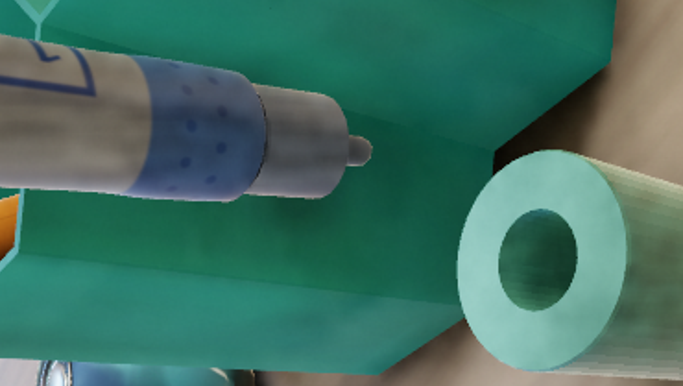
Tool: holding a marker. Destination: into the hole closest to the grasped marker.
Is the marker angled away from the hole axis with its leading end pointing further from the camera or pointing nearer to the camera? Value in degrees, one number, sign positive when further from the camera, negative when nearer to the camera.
-2

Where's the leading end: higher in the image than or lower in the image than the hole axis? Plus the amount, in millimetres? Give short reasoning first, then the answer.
Leading end at (368, 152), hole at (536, 260)
Gap along the axis ≈ 34.1 mm
Pushed straight in, it lands at (571, 202)
Its miss has a component of 63.3 px toward the top of the picture
Scale that way ≈ 7.78 px/mm
Offset = 63.3 / 7.78 = 8.1 mm
So: higher, 8.1 mm

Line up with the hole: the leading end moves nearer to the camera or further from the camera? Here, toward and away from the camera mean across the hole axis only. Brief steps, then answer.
Leading end at (368, 152), hole at (536, 260)
Gap along the axis ≈ 34.1 mm
Pushed straight in, it lands at (571, 202)
Its miss has a component of 22.0 px nearer to the camera
Scale that way ≈ 5.96 px/mm
Offset = 22.0 / 5.96 = 3.7 mm
So: further

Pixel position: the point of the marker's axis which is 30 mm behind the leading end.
(83, 120)

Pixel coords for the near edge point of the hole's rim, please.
(576, 269)

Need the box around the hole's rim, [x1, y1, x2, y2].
[498, 209, 577, 310]

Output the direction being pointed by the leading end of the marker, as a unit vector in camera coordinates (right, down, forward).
[0.67, -0.02, 0.74]
